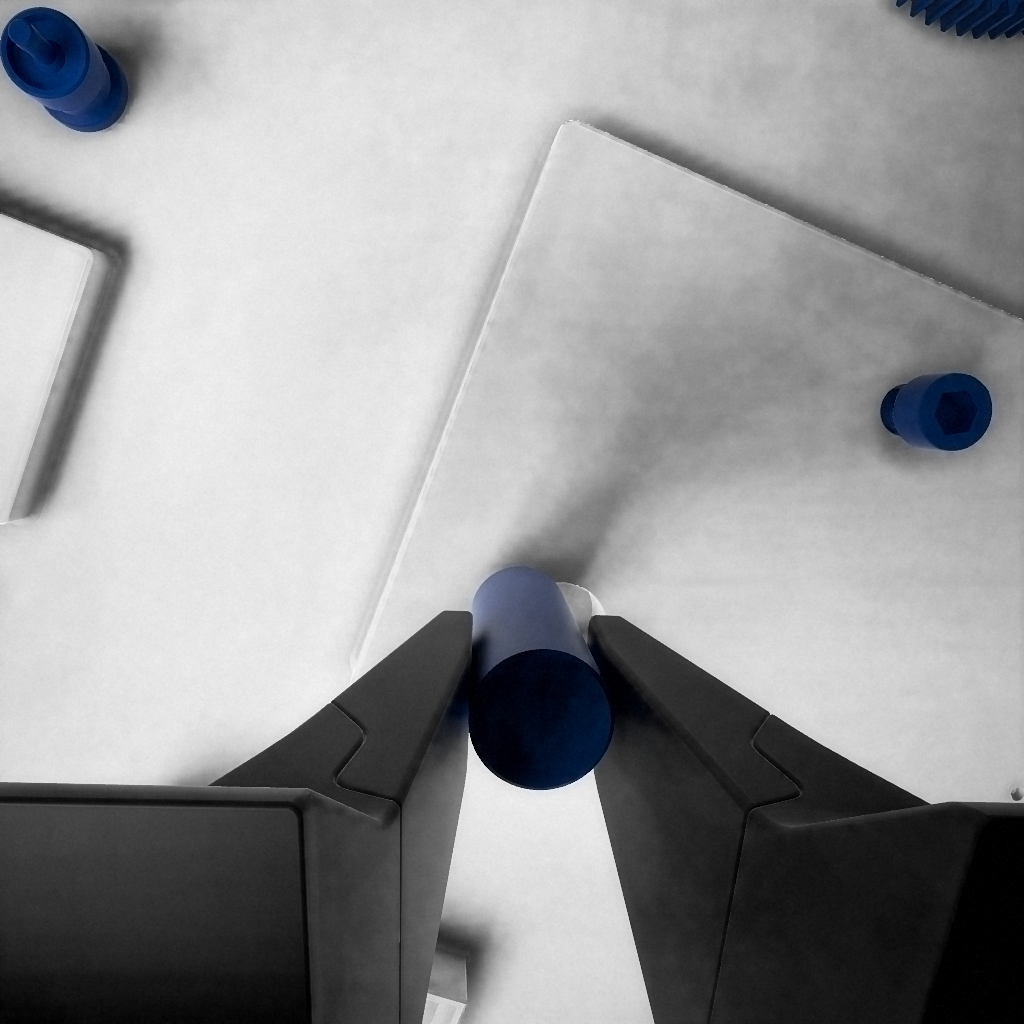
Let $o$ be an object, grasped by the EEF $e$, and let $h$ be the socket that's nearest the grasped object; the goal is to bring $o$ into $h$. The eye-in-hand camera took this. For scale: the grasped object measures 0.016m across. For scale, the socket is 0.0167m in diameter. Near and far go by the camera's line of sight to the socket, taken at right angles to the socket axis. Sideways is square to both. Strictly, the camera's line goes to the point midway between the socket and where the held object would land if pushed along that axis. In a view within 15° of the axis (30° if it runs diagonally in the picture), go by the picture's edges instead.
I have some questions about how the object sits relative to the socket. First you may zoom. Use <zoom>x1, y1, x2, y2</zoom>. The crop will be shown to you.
<zoom>360, 430, 680, 750</zoom>
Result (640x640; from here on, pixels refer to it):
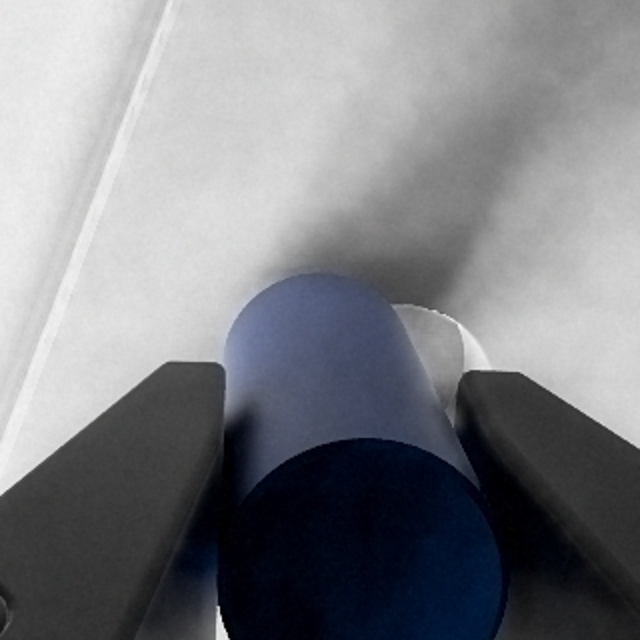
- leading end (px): [317, 365]
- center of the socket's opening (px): [399, 398]
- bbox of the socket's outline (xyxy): [305, 305, 492, 489]
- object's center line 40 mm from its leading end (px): [352, 527]
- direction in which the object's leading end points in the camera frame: [-0.04, -0.12, 0.99]
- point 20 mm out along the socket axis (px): [436, 470]
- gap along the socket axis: 6.4 mm
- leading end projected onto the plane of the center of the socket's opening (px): [310, 347]
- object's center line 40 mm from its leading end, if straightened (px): [380, 537]
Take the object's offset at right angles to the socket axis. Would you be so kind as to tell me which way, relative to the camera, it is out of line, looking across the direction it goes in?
Toward the camera
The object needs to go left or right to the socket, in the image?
Right
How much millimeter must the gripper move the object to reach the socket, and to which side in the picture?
5.3 mm to the right
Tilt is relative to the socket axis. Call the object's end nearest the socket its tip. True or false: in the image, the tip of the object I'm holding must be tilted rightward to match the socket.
False
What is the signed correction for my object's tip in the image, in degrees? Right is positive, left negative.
-2°
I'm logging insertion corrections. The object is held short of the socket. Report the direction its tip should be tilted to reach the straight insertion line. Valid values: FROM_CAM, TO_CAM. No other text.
TO_CAM
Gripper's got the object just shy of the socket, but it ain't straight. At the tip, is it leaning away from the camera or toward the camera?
Away
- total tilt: 3°
